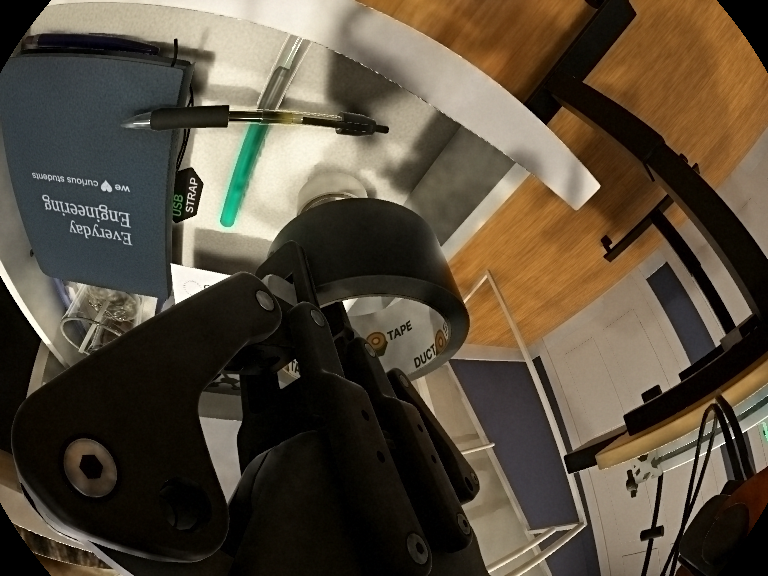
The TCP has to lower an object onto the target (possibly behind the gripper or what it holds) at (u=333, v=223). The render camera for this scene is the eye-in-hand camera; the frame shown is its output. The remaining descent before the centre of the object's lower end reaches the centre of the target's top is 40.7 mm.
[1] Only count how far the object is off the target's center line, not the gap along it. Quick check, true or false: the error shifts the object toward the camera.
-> False
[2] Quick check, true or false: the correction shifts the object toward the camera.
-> True
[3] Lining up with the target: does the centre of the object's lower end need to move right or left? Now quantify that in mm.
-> 8.9 mm left
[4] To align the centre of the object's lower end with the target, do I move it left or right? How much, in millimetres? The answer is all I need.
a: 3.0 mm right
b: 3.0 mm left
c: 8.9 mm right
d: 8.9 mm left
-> d
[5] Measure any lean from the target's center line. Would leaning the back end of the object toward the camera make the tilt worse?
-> Yes
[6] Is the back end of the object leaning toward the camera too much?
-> Yes
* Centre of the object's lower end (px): (354, 273)
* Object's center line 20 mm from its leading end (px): (357, 302)
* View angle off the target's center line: 40.9°
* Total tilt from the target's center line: 4.4°
